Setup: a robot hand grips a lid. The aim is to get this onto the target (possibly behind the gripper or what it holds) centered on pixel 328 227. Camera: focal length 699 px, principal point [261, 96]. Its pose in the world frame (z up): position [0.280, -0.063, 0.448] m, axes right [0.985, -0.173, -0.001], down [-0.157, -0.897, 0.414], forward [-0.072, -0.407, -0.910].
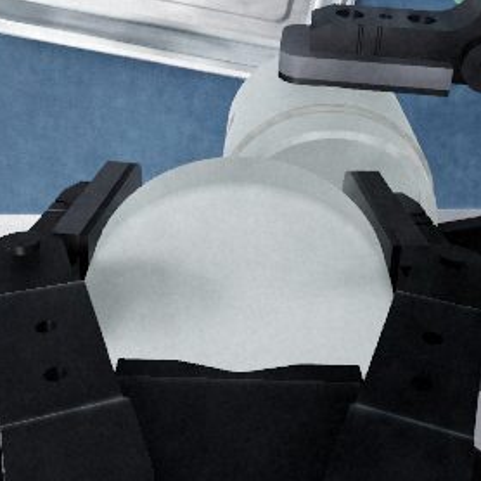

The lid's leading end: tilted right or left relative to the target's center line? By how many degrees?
1 degree left
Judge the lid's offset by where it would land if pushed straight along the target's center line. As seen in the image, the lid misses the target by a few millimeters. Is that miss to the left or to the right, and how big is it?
To the left, 18 mm
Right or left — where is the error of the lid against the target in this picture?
Left
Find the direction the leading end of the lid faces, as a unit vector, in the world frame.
[-0.01, -0.03, -1.00]
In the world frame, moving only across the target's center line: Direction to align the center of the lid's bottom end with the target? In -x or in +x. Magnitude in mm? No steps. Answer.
18 mm +x
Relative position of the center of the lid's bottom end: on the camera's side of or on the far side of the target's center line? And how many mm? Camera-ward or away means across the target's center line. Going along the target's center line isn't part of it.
2 mm to the camera's side
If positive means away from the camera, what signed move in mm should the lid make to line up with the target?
+2 mm
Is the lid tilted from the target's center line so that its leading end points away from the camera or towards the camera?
Away
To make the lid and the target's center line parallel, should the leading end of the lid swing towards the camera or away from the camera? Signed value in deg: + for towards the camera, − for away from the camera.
2
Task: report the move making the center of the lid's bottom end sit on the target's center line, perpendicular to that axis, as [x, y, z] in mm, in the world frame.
[17.6, -4.2, 0.0]
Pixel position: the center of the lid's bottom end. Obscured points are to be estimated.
[239, 285]
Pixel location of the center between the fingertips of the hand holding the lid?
[241, 211]
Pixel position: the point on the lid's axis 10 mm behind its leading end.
[237, 322]
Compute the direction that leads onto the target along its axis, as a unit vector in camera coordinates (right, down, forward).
[0.00, -0.41, 0.91]
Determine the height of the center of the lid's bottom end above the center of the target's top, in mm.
20
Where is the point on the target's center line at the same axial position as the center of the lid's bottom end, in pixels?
[338, 290]
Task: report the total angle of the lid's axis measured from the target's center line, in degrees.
2
